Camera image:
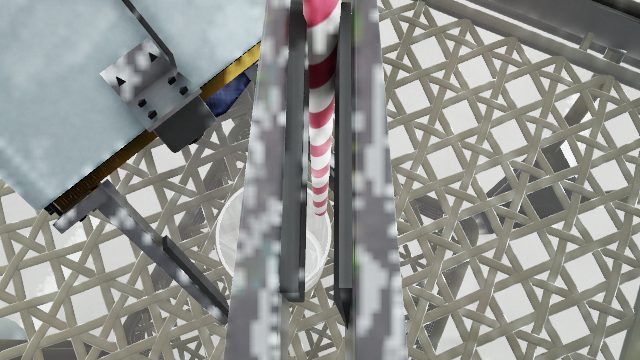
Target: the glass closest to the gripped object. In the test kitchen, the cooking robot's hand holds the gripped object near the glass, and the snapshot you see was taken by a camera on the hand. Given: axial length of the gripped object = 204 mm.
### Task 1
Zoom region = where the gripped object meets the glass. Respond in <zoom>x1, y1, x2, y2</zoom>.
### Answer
<zoom>160, 0, 520, 360</zoom>
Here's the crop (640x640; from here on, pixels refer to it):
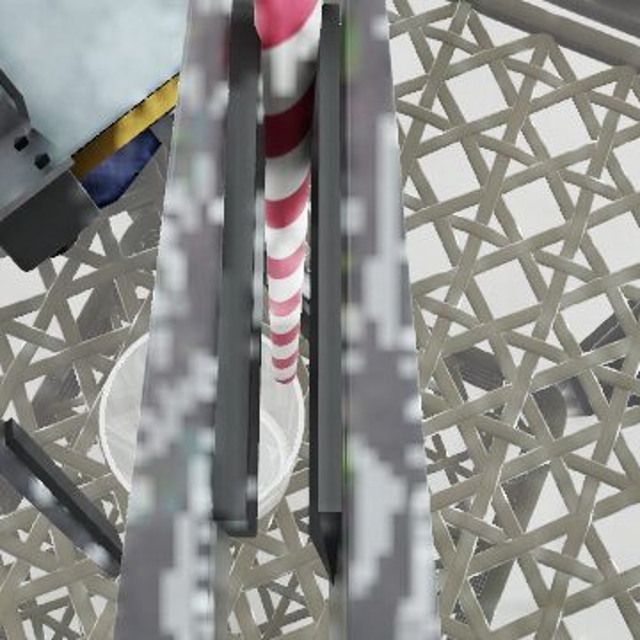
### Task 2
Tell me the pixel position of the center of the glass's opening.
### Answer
(201, 414)
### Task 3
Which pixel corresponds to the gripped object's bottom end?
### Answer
(284, 372)
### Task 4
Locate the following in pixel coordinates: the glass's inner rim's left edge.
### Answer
(104, 414)
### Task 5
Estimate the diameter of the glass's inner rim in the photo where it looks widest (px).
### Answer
196
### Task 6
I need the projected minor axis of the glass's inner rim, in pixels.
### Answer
189
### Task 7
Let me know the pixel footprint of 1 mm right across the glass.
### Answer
3.6
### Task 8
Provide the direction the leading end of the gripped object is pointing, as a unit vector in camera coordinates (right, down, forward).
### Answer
[0.00, 0.28, 0.96]
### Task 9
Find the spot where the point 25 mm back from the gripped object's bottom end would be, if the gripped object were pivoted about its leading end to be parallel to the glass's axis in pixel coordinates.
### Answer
(284, 351)
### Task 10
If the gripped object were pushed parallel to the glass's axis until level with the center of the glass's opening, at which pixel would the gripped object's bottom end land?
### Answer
(284, 377)
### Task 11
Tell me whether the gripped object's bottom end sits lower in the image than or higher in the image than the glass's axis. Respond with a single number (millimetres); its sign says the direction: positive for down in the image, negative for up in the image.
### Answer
-10.7
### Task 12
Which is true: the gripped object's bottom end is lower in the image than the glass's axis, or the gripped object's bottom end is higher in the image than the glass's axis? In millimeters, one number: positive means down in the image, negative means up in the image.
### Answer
-10.7
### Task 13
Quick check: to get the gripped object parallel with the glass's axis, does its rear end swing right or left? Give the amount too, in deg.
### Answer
0°
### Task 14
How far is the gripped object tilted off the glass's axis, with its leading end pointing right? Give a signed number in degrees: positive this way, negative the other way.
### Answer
0
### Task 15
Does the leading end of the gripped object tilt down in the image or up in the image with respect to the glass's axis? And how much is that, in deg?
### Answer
1° down
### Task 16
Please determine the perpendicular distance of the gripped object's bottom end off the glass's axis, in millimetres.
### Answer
25.5
